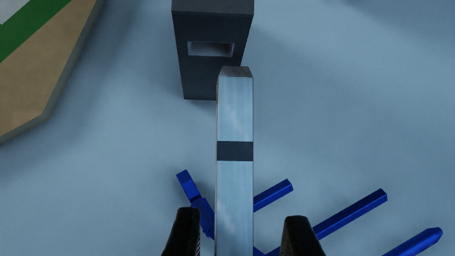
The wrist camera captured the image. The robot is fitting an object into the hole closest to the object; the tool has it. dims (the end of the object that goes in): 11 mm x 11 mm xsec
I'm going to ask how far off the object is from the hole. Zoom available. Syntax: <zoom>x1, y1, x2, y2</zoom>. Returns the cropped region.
<zoom>110, 0, 340, 230</zoom>
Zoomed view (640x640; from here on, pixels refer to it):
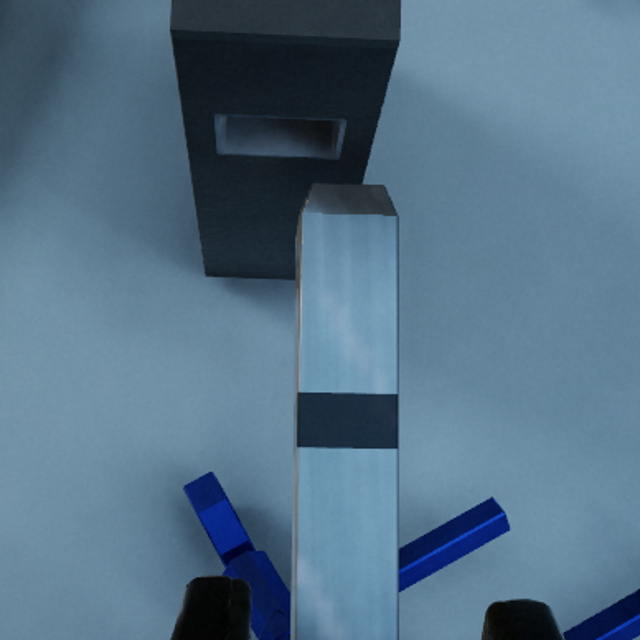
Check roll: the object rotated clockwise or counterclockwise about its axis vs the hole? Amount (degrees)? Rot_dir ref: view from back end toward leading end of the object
Clockwise, 1°
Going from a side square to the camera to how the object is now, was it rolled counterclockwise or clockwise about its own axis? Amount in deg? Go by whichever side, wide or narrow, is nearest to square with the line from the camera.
Clockwise, 4°
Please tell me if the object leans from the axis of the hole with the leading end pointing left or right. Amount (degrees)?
Left, 1°
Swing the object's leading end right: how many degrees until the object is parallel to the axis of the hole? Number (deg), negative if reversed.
1
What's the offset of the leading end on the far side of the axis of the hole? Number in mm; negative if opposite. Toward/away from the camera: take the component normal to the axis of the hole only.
8.3
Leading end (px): (345, 193)
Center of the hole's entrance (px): (279, 137)
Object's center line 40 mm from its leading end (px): (343, 544)
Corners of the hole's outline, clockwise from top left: (219, 115), (341, 121), (334, 158), (222, 153)
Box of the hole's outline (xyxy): [219, 115, 341, 158]
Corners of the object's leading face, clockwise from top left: (307, 180), (390, 182), (382, 206), (303, 204)
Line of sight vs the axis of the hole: 72°
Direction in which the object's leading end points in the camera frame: [0.01, -0.98, 0.18]
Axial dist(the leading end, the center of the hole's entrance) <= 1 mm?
No
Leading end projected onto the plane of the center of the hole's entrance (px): (346, 162)
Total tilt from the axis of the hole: 1°
